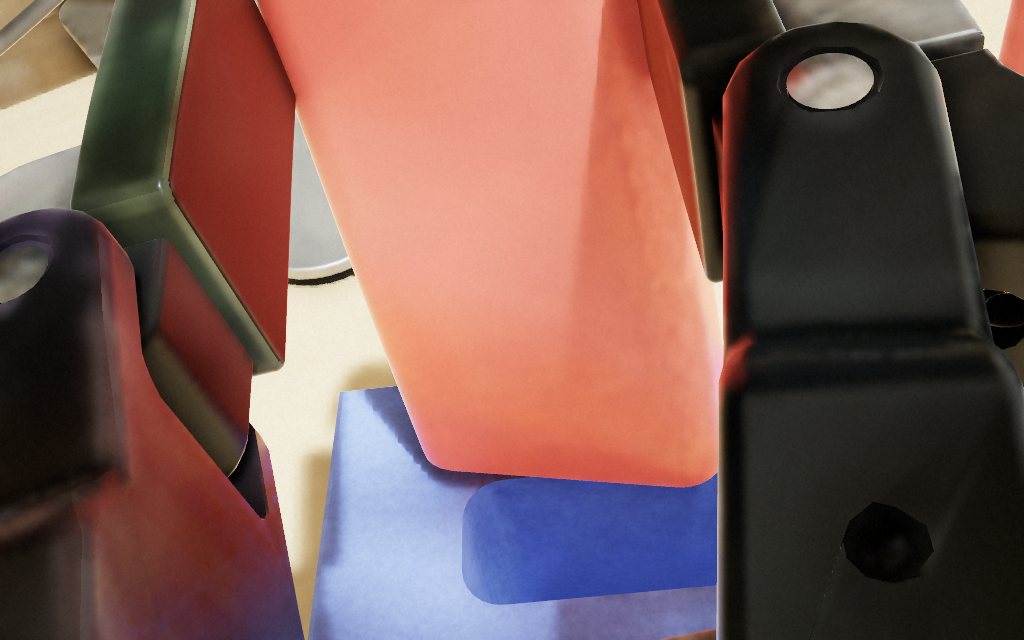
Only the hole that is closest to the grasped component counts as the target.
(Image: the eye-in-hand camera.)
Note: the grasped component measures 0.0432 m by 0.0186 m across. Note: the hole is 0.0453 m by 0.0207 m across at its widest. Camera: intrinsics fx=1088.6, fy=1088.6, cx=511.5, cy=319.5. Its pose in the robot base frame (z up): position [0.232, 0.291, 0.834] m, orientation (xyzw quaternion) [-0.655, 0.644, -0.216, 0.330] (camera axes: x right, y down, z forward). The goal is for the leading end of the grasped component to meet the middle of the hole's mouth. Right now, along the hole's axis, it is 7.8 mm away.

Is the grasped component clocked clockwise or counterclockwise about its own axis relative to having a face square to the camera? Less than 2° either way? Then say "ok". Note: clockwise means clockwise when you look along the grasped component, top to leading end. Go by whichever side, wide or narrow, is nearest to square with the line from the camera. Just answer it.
Clockwise

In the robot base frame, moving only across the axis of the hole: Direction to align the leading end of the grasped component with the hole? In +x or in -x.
-x

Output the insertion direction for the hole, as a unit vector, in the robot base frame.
[0.00, 0.00, -1.00]

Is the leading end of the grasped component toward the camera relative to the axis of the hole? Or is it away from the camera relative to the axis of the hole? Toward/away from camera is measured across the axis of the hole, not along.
Away

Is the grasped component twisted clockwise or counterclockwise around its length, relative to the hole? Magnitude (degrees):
Clockwise, 15°

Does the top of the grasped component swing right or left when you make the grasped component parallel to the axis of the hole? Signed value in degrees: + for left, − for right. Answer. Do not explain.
-4

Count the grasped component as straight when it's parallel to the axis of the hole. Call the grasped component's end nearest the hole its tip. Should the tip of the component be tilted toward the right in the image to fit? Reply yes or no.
no

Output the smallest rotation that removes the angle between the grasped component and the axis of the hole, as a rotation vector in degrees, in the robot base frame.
[4, 2, 0]

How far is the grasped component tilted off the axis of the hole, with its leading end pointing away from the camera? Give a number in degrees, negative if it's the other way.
1

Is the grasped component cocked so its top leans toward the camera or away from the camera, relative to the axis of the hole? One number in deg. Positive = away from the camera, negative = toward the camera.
-1
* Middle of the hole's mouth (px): (623, 527)
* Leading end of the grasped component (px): (574, 426)
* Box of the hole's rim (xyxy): [461, 456, 797, 604]
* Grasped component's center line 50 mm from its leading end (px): (498, 145)
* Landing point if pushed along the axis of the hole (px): (579, 461)
